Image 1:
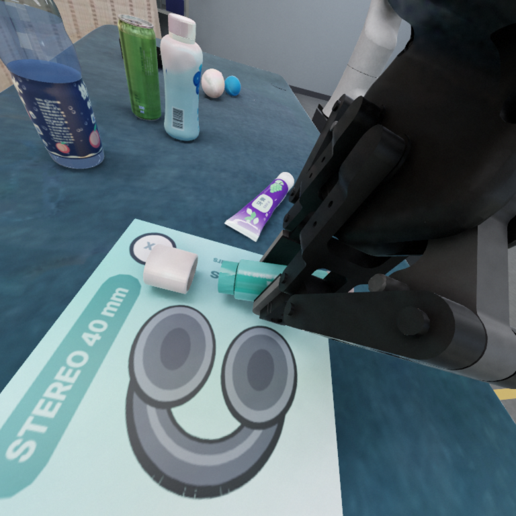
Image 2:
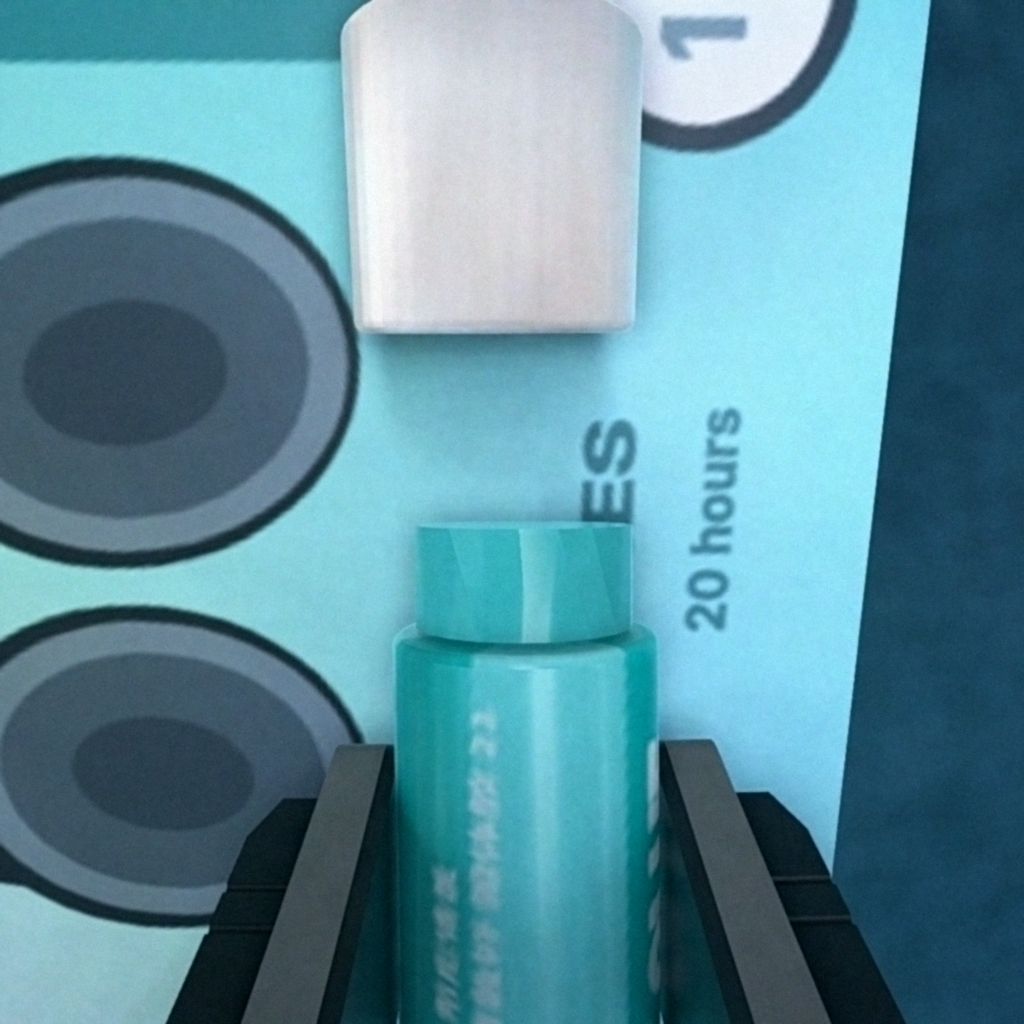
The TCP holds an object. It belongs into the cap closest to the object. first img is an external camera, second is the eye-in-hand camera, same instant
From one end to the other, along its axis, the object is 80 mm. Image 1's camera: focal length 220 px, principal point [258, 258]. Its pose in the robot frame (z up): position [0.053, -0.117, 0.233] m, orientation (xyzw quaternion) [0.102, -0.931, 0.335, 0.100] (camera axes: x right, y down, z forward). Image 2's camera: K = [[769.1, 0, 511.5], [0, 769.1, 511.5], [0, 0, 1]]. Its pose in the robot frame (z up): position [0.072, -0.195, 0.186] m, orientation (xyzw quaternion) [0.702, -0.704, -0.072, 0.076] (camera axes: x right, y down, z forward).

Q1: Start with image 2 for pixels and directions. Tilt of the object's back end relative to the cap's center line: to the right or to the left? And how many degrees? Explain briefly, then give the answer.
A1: Leading end at [523, 523]
30 mm back along its center line: [526, 829]
If it were straight, that would be at [523, 797]
The difference has a component of 2.6 px to the right
At about 9.81 px/mm, that's 2.6 / 9.81 = 0.3 mm
Its back end leans asin(0.3 / 30) = 1° that way, so its leading end points to the left
Answer: right, 1°
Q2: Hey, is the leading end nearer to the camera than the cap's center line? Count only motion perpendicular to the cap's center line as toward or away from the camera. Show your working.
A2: Image 2: leading end at [523, 523], cap at [494, 332]
Image 1: leading end at [221, 276], cap at [192, 274]
Let g be the gap along the axis, d the offset away from image 2's camera, and s the offset to the right in image 2
s ≈ 2.7 mm
In image 2 it looks 18.0 mm out along the axis: 1.0 g - 0.01 d = 18.0
In image 1 it looks -3.3 mm across the axis (down is positive): 0.53 d - 0.85 s = -3.3
Solving: g = 18.0 mm, d = -1.9 mm
Answer: yes
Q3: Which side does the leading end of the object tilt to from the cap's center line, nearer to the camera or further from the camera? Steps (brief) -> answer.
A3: Leading end at [523, 523]
30 mm back along its center line: [526, 829]
If it were straight, that would be at [523, 797]
The difference has a component of 37.1 px nearer to the camera
At about 6.02 px/mm, that's 37.1 / 6.02 = 6.2 mm
Its back end leans asin(6.2 / 30) = 12° that way, so its leading end points further from the camera
Answer: further
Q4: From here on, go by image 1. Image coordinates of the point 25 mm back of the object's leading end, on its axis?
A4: [260, 281]
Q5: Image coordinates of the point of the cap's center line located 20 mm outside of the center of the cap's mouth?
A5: [223, 282]
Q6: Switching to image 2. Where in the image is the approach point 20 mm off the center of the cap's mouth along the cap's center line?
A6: [496, 538]
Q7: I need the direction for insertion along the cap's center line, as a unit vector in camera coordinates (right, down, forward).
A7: [0.00, -0.97, -0.23]
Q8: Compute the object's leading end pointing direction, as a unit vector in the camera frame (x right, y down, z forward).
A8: [-0.01, -1.00, -0.03]
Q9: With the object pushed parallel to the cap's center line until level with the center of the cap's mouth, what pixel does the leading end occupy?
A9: [523, 332]
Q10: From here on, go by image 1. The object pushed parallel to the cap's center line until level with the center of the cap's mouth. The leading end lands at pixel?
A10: [193, 269]
